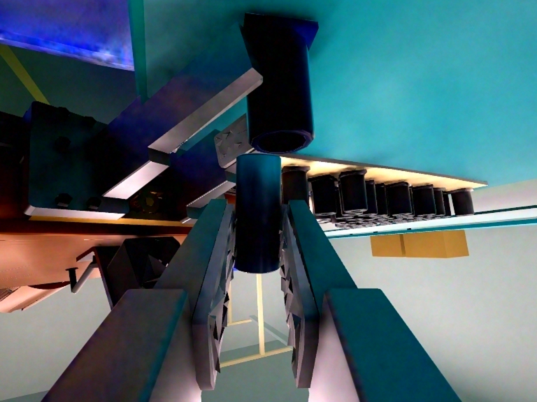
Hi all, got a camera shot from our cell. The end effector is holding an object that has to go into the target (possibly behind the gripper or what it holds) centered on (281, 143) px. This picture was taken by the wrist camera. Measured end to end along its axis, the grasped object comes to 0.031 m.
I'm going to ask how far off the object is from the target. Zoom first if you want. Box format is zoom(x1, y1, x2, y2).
zoom(160, 90, 370, 300)
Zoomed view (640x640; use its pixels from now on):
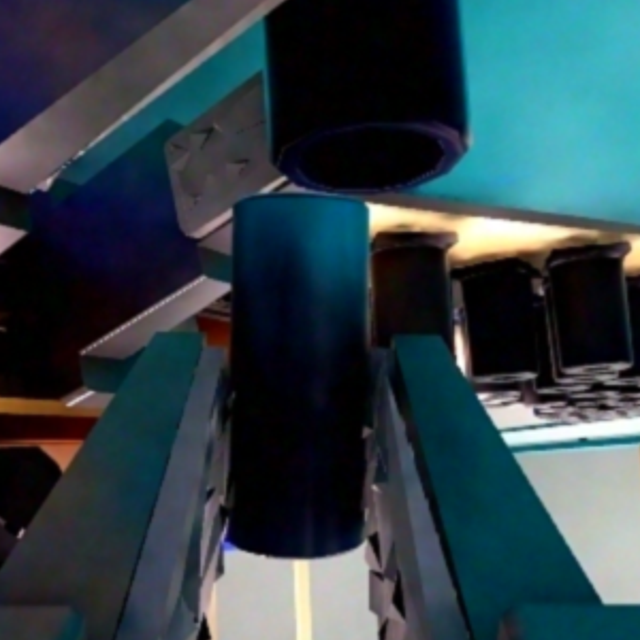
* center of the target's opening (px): (370, 161)
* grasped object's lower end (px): (301, 203)
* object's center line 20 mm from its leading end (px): (298, 422)
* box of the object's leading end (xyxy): [232, 190, 370, 215]
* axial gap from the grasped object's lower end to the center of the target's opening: 4.5 mm
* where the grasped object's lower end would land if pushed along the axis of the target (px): (299, 157)
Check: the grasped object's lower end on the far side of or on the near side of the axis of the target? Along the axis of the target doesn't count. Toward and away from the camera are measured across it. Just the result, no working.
near side
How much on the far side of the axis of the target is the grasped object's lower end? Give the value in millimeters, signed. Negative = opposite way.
-2.0
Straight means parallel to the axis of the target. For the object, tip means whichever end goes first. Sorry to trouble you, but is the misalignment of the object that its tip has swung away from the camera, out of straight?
No
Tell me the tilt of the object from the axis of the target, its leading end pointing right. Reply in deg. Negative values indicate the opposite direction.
4
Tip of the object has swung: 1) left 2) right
2
